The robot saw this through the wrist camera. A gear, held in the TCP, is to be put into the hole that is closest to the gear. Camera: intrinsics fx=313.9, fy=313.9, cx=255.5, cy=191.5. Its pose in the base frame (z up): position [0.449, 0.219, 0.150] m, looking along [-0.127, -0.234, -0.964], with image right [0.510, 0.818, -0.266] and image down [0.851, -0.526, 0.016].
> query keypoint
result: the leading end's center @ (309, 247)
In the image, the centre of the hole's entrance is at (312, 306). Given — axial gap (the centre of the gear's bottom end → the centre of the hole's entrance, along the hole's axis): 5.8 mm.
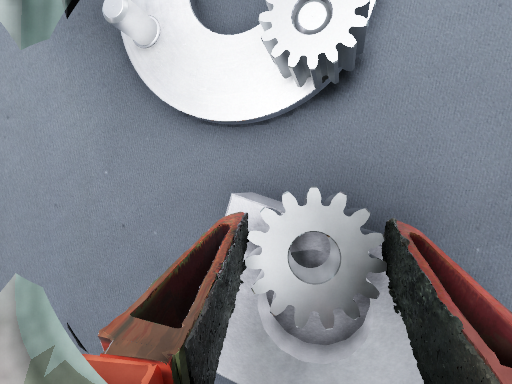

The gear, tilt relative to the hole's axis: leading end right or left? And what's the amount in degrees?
left, 7°
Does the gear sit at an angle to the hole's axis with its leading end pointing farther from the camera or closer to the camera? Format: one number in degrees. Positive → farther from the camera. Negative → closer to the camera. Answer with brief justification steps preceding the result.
Leading end at (309, 247)
20 mm back along its center line: (313, 255)
If it were straight, that would be at (303, 259)
The difference has a component of 7.2 px closer to the camera
At about 3.13 px/mm, that's 7.2 / 3.13 = 2.3 mm
Its back end leans asin(2.3 / 20) = 7° that way, so its leading end points farther from the camera
=> +7
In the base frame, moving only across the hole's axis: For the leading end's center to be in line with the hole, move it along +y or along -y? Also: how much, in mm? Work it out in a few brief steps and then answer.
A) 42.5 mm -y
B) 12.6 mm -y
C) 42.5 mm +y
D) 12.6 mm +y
Move right ≈ 8.1 mm, along [0.77, 0.64, 0.00]
Move farther from the camera ≈ 23.1 mm, along [0.64, -0.77, 0.00]
y: 8.1 × 0.64 + 23.1 × -0.77 = -12.6 mm
=> B
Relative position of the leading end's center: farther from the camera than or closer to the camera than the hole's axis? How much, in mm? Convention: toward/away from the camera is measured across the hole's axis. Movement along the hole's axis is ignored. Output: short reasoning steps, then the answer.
Leading end at (309, 247), hole at (312, 306)
Gap along the axis ≈ 5.8 mm
Pushed straight in, it lands at (311, 244)
Its miss has a component of 57.1 px closer to the camera
Scale that way ≈ 2.48 px/mm
Offset = 57.1 / 2.48 = 23.0 mm
=> closer, 23.0 mm
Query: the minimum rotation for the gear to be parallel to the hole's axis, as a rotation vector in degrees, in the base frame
[9, -1, 0]
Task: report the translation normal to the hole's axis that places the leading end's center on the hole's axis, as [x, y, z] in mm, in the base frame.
[21.0, -12.5, 0.0]
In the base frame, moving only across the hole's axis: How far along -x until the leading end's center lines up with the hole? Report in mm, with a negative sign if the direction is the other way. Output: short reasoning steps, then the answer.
Move right ≈ 8.1 mm, along [0.77, 0.64, 0.00]
Move farther from the camera ≈ 23.1 mm, along [0.64, -0.77, 0.00]
x: 8.1 × 0.77 + 23.1 × 0.64 = 21.0 mm
=> -21.0
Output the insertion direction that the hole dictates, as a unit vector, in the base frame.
[0.00, 0.00, -1.00]
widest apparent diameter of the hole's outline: 120 px
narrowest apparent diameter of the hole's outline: 108 px
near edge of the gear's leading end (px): (327, 193)
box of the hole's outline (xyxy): [257, 250, 373, 363]
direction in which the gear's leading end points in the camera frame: [0.12, 0.06, 0.99]
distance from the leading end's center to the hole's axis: 24.5 mm
